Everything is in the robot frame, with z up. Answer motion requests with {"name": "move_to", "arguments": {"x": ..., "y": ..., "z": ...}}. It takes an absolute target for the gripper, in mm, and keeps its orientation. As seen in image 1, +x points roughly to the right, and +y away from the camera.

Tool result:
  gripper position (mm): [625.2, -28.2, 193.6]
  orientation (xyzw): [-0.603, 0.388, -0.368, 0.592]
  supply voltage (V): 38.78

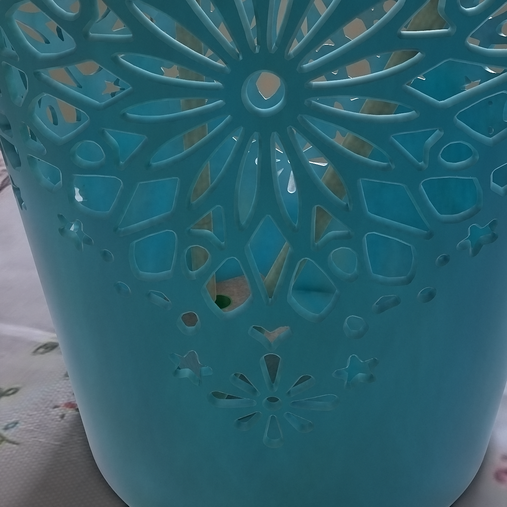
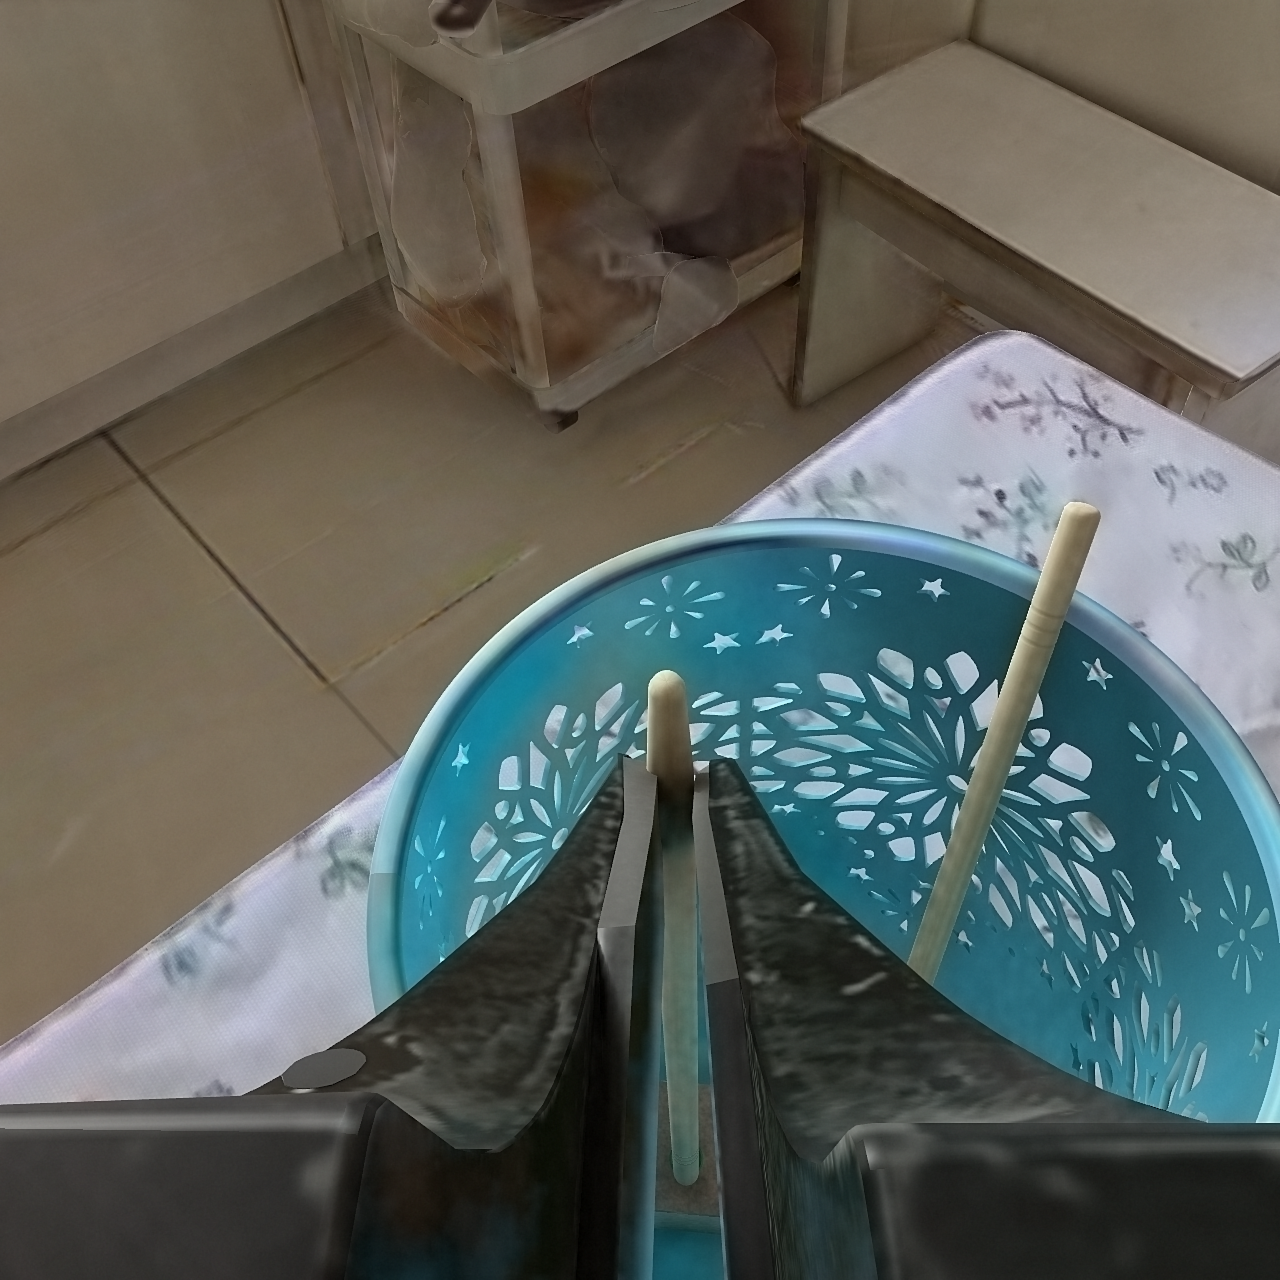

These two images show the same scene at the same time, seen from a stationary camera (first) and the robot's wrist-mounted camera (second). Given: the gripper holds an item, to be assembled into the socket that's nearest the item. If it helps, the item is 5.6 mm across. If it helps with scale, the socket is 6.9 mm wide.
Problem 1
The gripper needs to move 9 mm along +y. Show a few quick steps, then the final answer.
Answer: Now at [625.2, -28.2, 193.6]
Move by [0.0, 9.0, 0.0]
x: 625.2 + 0.0 = 625.2
y: -28.2 + 9.0 = -19.2
z: 193.6 + 0.0 = 193.6
Answer: {"name": "move_to", "arguments": {"x": 625.2, "y": -19.2, "z": 193.6}}
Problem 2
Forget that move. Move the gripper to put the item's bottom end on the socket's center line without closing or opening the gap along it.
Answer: {"name": "move_to", "arguments": {"x": 628.4, "y": -26.8, "z": 193.6}}
